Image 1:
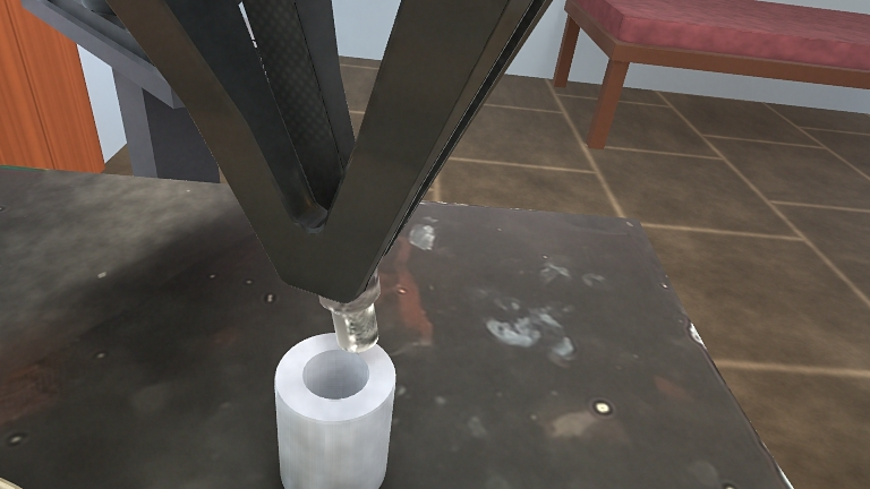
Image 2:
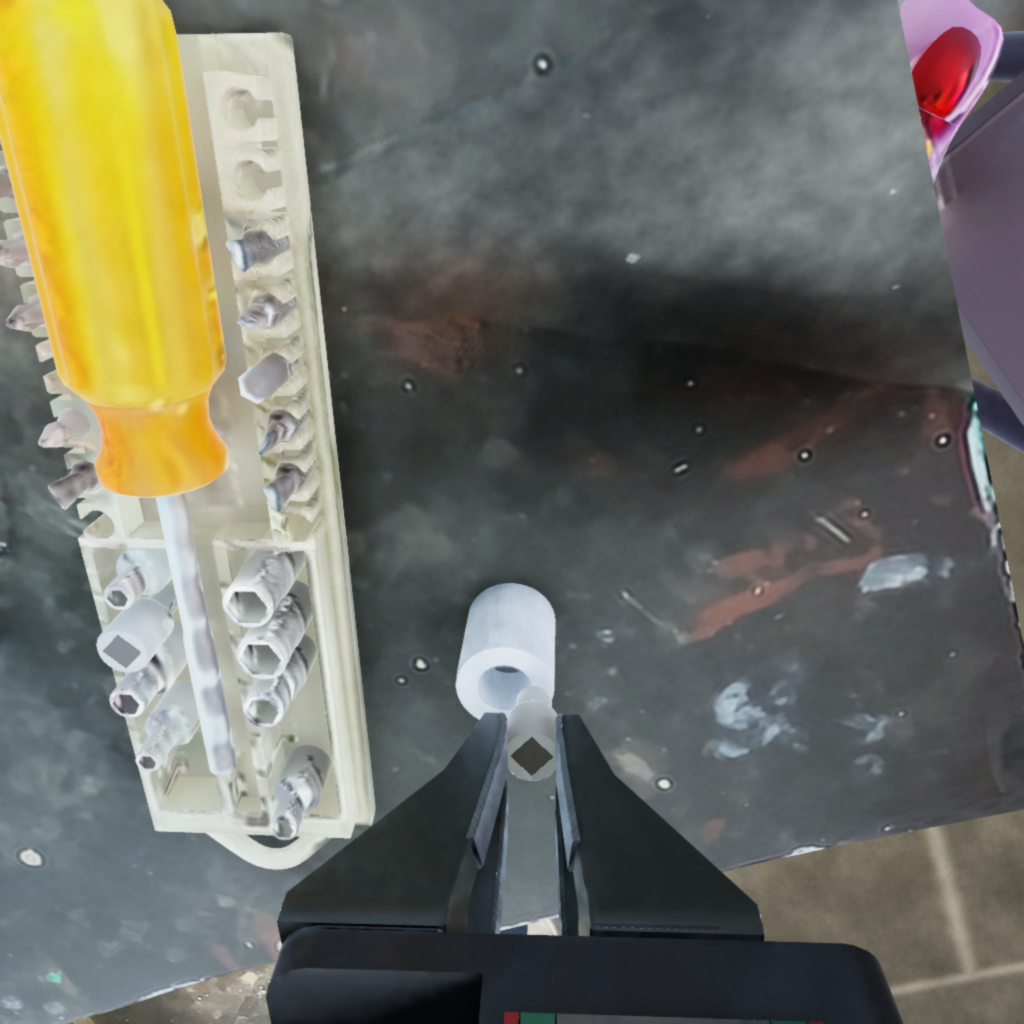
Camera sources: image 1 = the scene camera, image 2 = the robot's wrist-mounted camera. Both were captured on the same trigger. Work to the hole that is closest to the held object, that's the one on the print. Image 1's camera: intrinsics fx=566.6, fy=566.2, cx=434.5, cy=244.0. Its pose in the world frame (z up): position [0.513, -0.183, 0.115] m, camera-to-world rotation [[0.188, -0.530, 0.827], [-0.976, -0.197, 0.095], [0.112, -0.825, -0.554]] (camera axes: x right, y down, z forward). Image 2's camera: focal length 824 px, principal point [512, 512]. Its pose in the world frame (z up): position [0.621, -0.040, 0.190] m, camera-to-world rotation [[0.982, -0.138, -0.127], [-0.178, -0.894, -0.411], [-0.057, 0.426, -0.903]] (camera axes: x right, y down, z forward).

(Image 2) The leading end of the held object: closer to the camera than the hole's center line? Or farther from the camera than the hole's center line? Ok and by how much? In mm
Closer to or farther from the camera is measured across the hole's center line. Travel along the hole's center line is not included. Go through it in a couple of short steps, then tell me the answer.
Image 2: leading end at [534, 701], hole at [504, 688]
Image 1: leading end at [358, 340], hole at [336, 373]
Let g be the gap along the axis, d the offset away from image 2's camera, and s the offset to the right in image 2
s ≈ 7.3 mm
In image 2 it looks 2.3 mm out along the axis: 0.61 g + 0.79 d - 0.02 s = 2.3
In image 1 it looks 6.6 mm out along the axis: 0.68 g - 0.39 d + 0.62 s = 6.6
Solving: g = 3.3 mm, d = 0.5 mm
=> 0.5 mm farther
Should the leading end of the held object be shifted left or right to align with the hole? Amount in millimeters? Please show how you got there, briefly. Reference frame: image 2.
Leading end at [534, 701], hole at [504, 688]
Gap along the axis ≈ 3.3 mm
Pushed straight in, it lands at [534, 692]
Its miss has a component of 30.2 px right
Scale that way ≈ 4.17 px/mm
Offset = 30.2 / 4.17 = 7.2 mm
=> 7.2 mm left
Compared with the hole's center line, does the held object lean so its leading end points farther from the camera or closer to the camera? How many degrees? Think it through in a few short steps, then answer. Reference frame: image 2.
Leading end at [534, 701]
20 mm back along its center line: [532, 744]
If it were straight, that would be at [531, 760]
The difference has a component of 14.9 px closer to the camera
At about 3.65 px/mm, that's 14.9 / 3.65 = 4.1 mm
Its tail end leans asin(4.1 / 20) = 12° that way, so its leading end points farther from the camera
=> 12° farther
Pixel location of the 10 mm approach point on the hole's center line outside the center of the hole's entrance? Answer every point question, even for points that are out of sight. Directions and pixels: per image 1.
[337, 336]
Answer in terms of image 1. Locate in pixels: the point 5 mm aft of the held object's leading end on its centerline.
[354, 320]
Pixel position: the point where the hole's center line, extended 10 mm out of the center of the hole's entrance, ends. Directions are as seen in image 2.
[501, 715]
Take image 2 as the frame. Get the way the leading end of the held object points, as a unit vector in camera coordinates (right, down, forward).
[0.05, -0.23, 0.97]
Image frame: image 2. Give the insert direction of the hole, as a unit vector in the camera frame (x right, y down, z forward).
[0.06, -0.43, 0.90]
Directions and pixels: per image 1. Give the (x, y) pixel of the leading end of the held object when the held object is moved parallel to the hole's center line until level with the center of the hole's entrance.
[357, 351]
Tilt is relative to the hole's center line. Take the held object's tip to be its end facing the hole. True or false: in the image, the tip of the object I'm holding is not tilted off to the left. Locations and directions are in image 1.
True
